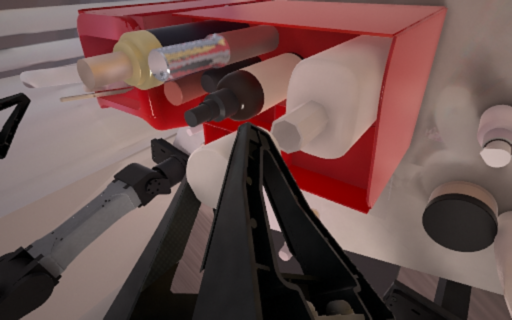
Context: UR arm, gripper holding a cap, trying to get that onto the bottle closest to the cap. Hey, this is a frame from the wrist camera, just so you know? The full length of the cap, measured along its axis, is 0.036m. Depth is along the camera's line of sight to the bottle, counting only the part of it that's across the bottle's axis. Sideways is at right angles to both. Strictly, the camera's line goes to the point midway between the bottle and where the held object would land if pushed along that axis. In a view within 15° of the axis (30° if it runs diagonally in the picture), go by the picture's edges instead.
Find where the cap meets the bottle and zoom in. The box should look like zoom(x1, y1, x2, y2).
zoom(170, 70, 320, 220)
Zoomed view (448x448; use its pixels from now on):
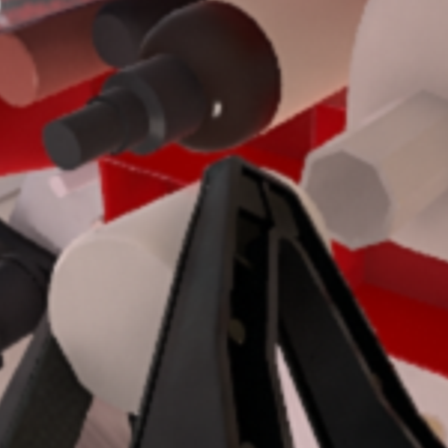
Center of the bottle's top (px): [346, 196]
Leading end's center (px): [255, 247]
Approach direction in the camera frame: [0.57, -0.43, 0.70]
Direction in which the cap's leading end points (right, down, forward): [0.45, -0.30, 0.84]
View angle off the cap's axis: 32 degrees
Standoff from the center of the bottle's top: 28.1 mm
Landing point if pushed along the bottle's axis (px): [346, 182]

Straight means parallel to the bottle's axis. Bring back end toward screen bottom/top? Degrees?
Toward screen bottom, 2°

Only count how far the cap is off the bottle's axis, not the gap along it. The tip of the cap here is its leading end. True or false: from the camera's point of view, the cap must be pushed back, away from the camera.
True

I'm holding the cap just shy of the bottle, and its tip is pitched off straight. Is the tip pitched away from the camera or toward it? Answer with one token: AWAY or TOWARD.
AWAY

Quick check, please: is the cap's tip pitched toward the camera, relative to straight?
No
